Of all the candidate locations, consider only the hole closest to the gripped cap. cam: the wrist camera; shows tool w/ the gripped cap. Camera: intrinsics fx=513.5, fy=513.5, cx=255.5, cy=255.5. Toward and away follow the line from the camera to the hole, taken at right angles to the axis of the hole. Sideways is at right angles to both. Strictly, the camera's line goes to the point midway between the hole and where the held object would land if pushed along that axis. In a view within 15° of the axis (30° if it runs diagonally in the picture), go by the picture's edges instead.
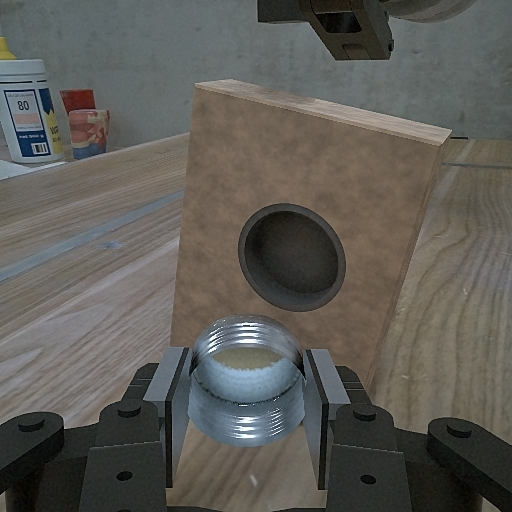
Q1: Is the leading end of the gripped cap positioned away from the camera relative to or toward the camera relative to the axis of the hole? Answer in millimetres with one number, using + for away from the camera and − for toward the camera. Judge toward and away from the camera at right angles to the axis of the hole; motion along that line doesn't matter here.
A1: 15.3

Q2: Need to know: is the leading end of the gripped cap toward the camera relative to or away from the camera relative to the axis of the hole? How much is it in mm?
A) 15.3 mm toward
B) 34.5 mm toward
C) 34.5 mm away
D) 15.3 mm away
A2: D

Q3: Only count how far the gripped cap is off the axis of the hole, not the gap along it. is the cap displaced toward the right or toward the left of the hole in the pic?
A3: toward the right

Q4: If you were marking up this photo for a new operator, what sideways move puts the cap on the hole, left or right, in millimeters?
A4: Left, 13.0 mm

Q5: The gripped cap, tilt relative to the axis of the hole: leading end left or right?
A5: Left

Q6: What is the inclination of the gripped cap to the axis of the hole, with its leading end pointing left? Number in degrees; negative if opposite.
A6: 22

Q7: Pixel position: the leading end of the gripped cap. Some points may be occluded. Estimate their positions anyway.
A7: (247, 360)

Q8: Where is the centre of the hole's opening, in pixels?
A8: (289, 259)

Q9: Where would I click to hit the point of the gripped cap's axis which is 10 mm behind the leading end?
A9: (246, 380)

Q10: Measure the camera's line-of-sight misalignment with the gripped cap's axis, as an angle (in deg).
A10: 36°

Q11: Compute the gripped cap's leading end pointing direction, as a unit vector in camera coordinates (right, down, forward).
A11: [-0.01, -0.41, 0.91]

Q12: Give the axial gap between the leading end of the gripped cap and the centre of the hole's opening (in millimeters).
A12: 37.5 mm

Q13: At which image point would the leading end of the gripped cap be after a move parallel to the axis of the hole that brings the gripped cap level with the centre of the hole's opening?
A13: (291, 309)

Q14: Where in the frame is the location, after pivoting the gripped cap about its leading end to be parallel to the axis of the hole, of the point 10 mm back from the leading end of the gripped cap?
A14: (232, 377)
